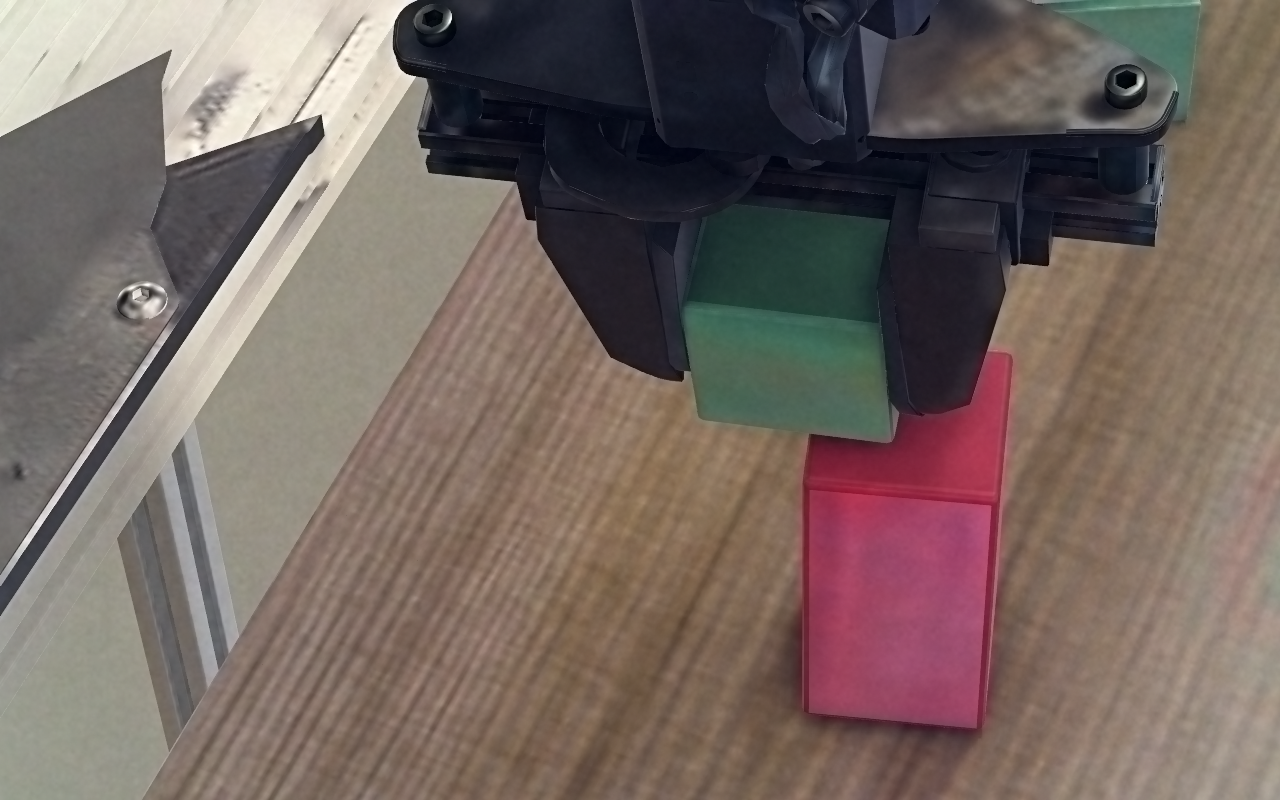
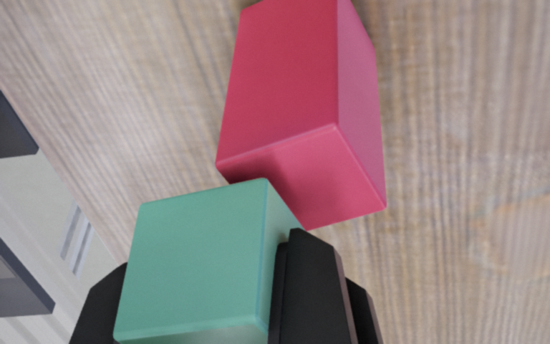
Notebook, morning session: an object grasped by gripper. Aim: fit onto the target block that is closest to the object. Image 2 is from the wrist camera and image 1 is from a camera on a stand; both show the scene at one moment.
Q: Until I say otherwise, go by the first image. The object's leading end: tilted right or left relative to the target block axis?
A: right

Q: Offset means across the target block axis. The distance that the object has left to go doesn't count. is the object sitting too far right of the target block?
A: no

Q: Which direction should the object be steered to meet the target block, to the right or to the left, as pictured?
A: It should be steered to the right.

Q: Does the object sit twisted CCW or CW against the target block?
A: It sits twisted 5° CW.

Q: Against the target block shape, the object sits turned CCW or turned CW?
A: CW

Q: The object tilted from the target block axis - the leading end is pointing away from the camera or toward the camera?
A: away

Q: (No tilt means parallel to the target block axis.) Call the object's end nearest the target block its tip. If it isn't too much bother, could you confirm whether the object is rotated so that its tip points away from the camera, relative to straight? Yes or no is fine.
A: Yes

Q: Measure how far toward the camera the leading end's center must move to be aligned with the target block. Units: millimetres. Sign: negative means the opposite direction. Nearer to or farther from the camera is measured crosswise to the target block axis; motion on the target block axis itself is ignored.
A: 5.0

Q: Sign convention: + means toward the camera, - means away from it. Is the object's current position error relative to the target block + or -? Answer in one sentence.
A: The error is -.
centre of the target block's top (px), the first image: (909, 414)
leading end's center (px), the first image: (812, 352)
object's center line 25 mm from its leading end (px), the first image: (802, 254)
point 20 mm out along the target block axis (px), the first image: (912, 326)
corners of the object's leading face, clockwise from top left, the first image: (735, 261), (927, 283), (893, 447), (696, 422)
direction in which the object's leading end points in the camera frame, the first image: [0.10, 0.55, 0.83]
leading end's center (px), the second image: (232, 224)
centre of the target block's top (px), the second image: (302, 189)
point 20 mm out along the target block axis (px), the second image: (299, 265)
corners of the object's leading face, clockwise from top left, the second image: (138, 201), (266, 174), (319, 246), (205, 264)
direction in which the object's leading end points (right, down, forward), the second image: [0.05, -0.81, 0.59]
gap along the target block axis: 7.8 mm
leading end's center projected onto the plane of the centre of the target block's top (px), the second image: (235, 197)
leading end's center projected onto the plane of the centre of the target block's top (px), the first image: (812, 386)
